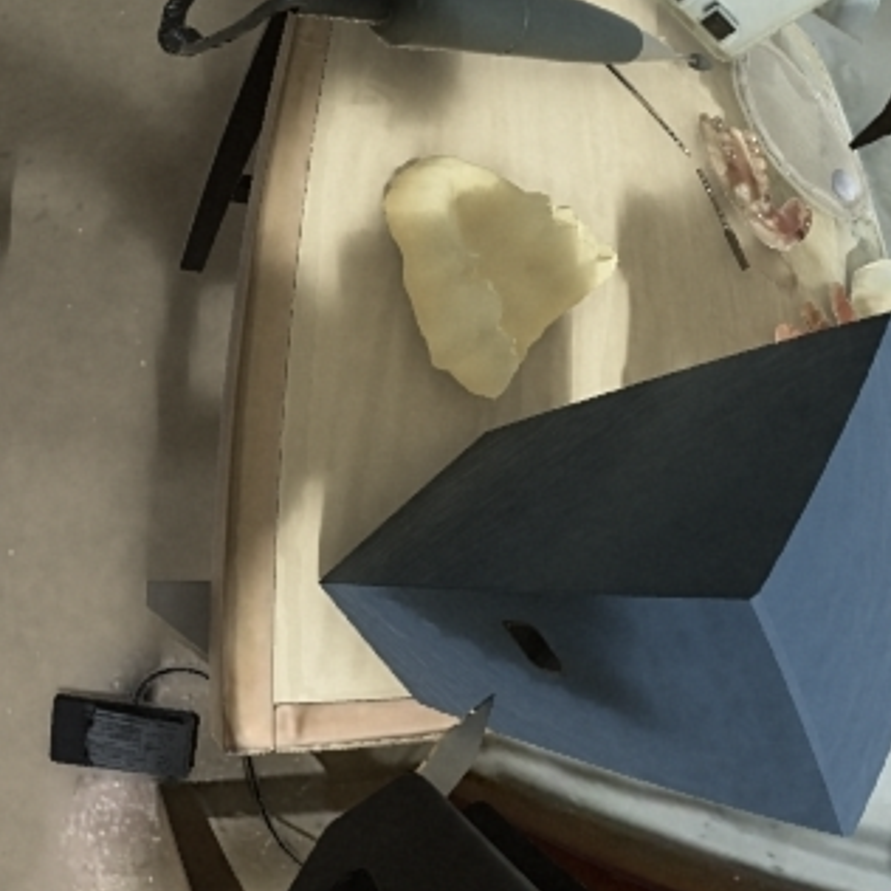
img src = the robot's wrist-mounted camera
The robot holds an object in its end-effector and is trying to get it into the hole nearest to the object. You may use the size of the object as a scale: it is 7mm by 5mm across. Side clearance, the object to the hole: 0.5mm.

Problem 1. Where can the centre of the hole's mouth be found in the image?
[534, 648]
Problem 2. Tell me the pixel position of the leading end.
[493, 694]
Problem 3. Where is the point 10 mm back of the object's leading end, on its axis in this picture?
[450, 755]
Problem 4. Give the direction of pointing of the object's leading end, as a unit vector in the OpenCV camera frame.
[0.57, -0.68, 0.45]
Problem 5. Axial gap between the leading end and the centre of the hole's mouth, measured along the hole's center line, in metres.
0.006 m
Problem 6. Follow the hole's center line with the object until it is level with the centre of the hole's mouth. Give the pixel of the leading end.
[523, 661]
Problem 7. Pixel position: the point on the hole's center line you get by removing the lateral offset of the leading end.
[503, 684]
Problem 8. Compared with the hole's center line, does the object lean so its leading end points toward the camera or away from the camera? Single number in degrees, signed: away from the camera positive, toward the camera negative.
2
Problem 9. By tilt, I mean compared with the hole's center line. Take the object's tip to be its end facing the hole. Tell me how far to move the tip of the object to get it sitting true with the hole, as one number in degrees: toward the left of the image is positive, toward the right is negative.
-6°
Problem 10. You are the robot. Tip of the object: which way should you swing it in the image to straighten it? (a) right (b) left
a
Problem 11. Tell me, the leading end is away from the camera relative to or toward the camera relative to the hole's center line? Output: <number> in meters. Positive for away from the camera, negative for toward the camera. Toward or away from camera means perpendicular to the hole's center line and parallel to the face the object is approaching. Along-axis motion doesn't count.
0.006
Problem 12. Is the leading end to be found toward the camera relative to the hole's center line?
no
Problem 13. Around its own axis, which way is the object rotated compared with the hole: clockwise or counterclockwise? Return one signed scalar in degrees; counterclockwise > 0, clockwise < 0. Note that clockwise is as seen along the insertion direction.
-2
